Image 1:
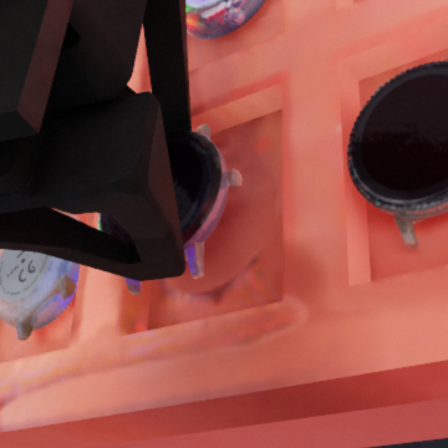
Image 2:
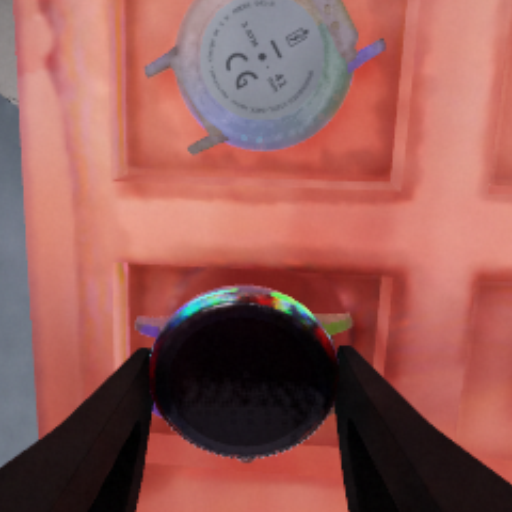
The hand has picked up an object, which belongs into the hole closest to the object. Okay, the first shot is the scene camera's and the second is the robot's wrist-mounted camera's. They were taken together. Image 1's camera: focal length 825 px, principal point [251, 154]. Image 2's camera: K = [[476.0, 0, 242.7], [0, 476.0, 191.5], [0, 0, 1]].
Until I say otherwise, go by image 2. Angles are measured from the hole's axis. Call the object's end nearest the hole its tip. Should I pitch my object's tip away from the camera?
Yes.
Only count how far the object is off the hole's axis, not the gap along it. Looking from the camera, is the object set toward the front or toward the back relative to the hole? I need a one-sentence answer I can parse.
It is set toward the front.
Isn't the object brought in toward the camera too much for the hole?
Yes
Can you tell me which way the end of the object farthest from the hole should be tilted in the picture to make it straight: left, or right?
Left
